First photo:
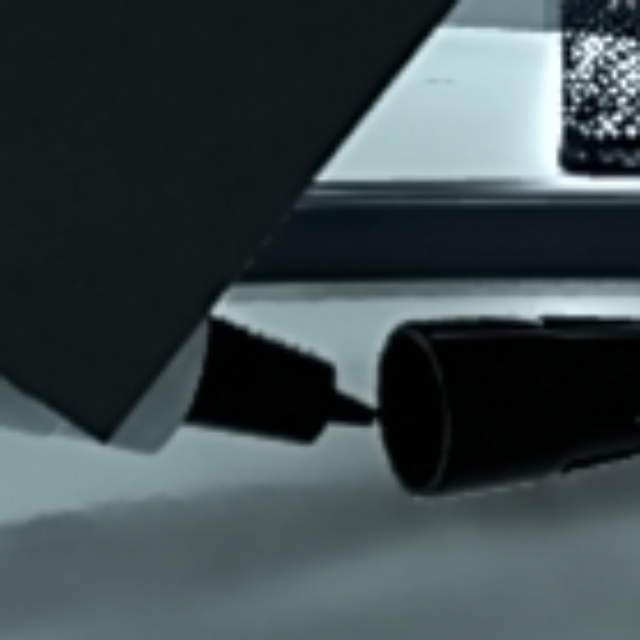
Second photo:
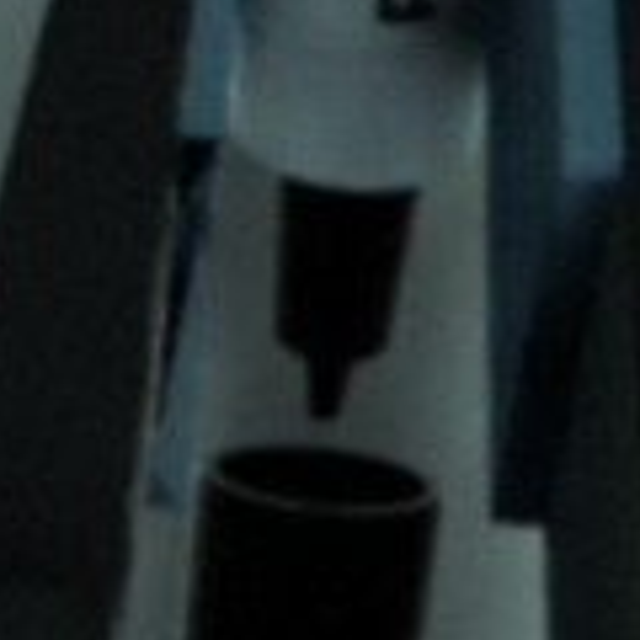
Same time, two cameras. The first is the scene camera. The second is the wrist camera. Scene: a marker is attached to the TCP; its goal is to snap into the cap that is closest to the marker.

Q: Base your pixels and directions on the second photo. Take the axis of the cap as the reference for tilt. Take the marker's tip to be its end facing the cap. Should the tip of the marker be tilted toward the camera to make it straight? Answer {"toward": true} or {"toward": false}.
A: {"toward": true}
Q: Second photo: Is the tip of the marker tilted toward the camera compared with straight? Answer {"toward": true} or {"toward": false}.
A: {"toward": false}
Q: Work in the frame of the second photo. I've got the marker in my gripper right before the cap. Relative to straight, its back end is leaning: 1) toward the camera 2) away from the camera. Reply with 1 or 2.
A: 1
